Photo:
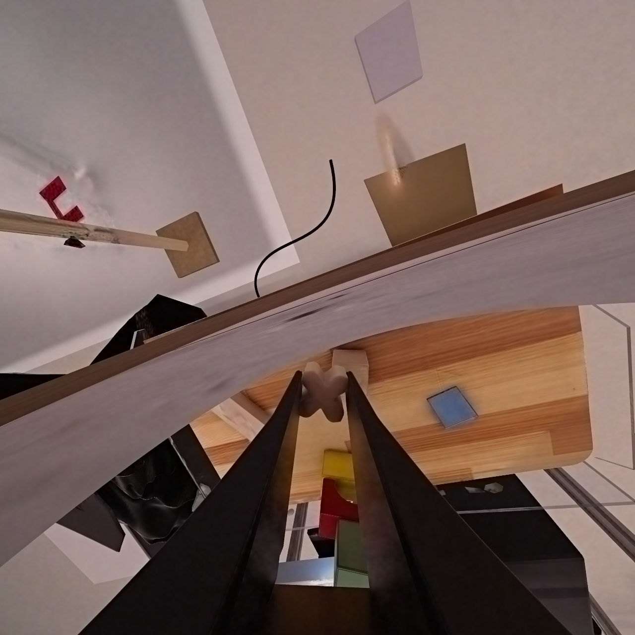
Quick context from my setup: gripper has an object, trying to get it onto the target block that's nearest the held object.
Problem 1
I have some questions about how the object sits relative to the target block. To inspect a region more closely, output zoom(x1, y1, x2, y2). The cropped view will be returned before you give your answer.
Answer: zoom(220, 300, 390, 470)
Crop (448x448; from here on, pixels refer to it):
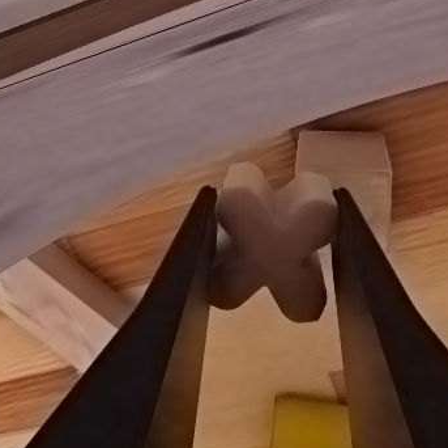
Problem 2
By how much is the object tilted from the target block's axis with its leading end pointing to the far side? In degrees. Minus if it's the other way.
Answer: 15
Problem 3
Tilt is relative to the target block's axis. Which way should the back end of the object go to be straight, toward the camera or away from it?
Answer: Away from the camera, by 15°.
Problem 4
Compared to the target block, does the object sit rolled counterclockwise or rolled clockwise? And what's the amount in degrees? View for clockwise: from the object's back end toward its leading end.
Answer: 9 degrees clockwise
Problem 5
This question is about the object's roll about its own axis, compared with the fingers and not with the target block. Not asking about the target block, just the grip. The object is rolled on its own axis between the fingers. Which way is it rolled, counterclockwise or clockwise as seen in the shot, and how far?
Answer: Clockwise, 8°
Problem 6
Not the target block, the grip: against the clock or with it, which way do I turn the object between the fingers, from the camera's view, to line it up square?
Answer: against
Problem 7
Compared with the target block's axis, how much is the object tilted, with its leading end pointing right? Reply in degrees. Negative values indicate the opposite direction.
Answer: -5
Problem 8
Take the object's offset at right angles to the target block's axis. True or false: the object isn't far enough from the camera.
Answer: True
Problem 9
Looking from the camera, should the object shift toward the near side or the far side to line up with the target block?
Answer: Far side
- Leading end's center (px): [271, 217]
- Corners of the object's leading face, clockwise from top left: [228, 158], [331, 174], [315, 277], [212, 260]
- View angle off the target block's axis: 32 degrees
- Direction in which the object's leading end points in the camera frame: [0.04, 0.01, 1.00]
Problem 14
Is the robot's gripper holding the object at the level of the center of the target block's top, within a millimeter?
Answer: No
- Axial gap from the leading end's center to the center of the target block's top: 35.1 mm
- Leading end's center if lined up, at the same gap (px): [347, 290]
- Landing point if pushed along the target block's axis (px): [282, 154]
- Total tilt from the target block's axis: 16 degrees
